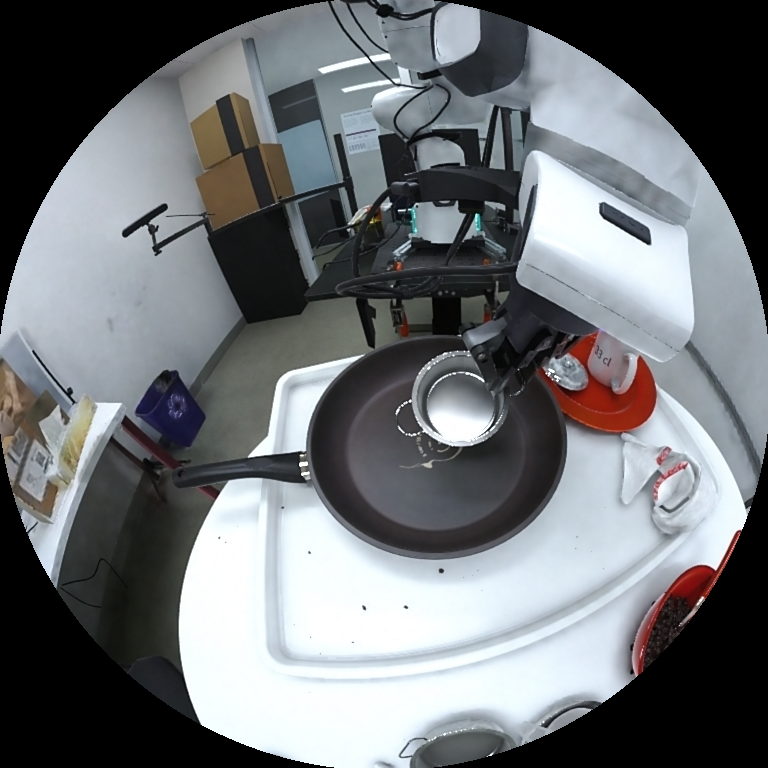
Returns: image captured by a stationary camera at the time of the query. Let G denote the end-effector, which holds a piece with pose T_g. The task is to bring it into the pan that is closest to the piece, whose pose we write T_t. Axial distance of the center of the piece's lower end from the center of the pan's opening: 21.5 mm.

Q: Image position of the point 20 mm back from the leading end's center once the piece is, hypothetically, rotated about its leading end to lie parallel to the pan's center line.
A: [461, 392]
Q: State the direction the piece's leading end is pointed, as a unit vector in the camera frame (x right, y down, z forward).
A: [0.26, 0.34, 0.90]
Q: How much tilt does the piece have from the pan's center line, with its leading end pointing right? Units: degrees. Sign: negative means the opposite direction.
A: 2
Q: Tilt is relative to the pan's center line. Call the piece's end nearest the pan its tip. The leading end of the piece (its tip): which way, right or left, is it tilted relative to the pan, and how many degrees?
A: Right, 2°
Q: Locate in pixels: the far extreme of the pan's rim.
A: [439, 337]
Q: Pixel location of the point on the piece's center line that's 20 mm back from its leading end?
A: [460, 399]
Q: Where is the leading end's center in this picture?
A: [460, 404]
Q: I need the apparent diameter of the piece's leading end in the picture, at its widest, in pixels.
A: 74
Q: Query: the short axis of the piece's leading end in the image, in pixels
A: 72
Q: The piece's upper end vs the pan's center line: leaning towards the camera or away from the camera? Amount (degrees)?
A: 23° towards
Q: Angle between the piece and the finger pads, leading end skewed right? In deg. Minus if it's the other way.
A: 12
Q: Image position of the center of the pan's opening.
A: [436, 417]
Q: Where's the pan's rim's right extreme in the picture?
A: [559, 418]
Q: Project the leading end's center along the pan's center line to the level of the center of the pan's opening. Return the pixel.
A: [459, 416]
